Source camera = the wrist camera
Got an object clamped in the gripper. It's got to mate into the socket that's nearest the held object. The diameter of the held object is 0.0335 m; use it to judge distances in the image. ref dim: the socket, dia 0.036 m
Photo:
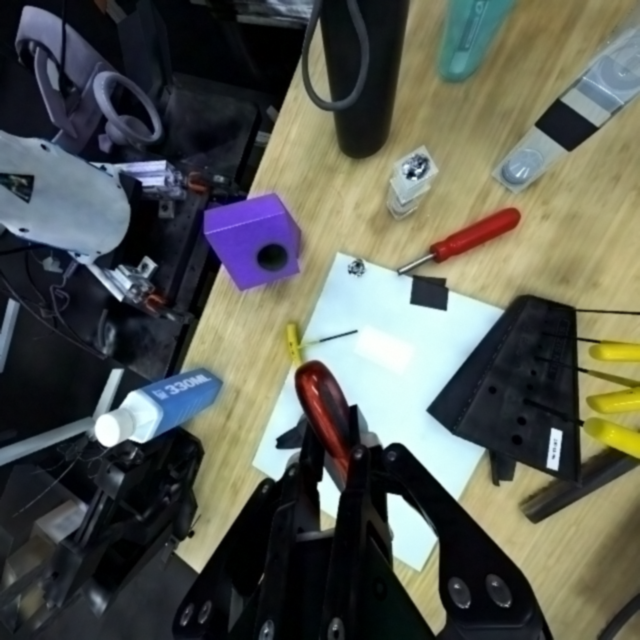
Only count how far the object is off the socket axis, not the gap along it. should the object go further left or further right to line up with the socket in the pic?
further right
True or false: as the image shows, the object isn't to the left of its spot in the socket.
False
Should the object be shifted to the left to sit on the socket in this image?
No
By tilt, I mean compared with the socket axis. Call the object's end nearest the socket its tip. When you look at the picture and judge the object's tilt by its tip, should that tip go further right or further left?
The tip should go further right.
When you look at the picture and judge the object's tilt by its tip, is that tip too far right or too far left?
The tip is too far left.
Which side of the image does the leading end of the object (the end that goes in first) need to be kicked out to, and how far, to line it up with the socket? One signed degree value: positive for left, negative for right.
-6°
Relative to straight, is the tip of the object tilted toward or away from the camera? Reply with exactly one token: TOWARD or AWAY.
TOWARD
